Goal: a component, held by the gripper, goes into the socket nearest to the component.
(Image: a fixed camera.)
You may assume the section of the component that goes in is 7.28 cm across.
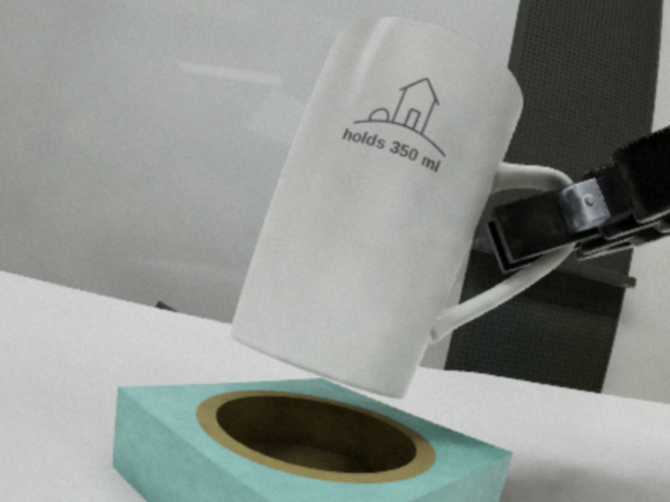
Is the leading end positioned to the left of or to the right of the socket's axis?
left

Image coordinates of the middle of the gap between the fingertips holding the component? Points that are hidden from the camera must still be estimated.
(497, 243)

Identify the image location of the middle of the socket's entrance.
(317, 429)

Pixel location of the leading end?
(316, 368)

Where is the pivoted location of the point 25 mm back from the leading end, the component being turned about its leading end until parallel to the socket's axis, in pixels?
(329, 303)

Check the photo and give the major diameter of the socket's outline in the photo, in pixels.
204 px

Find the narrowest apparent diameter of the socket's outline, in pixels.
67 px

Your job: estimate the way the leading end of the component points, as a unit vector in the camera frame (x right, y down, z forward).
[-0.33, 0.94, -0.11]

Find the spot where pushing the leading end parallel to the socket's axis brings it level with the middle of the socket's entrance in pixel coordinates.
(305, 424)

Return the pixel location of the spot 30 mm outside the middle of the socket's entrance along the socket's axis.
(331, 353)

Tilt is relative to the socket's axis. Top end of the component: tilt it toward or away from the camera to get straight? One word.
toward

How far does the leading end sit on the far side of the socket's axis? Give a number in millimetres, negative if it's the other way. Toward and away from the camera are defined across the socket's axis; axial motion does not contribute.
2.7

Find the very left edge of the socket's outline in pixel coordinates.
(218, 407)

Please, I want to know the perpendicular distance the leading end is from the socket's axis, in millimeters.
5.3 mm
